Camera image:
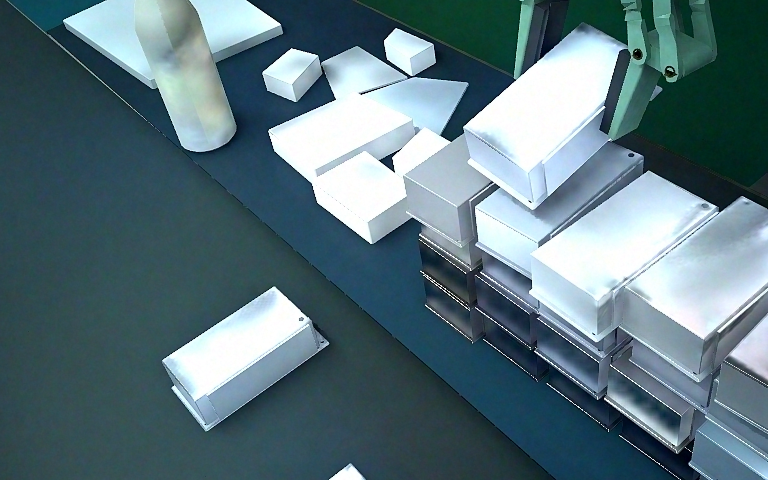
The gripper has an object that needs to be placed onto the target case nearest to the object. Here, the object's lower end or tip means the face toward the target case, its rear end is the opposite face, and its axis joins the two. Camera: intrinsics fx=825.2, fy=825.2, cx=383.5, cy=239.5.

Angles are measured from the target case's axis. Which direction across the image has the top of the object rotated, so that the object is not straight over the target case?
Left
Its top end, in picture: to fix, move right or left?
right
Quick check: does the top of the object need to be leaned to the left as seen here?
No.
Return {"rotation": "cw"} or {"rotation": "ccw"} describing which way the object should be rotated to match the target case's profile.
{"rotation": "ccw"}
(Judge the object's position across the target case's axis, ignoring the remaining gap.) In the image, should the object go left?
Yes
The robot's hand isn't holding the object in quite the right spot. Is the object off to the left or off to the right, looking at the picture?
It's off to the right.
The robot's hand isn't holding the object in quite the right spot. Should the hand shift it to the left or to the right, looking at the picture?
It should shift it to the left.
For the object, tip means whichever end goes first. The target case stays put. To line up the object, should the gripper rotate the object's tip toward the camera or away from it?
Rotate the tip 15° toward the camera.
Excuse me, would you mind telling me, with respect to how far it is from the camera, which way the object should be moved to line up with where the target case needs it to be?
Nearer the camera
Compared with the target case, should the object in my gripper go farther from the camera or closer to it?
It should go closer to the camera.
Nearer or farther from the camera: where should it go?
nearer
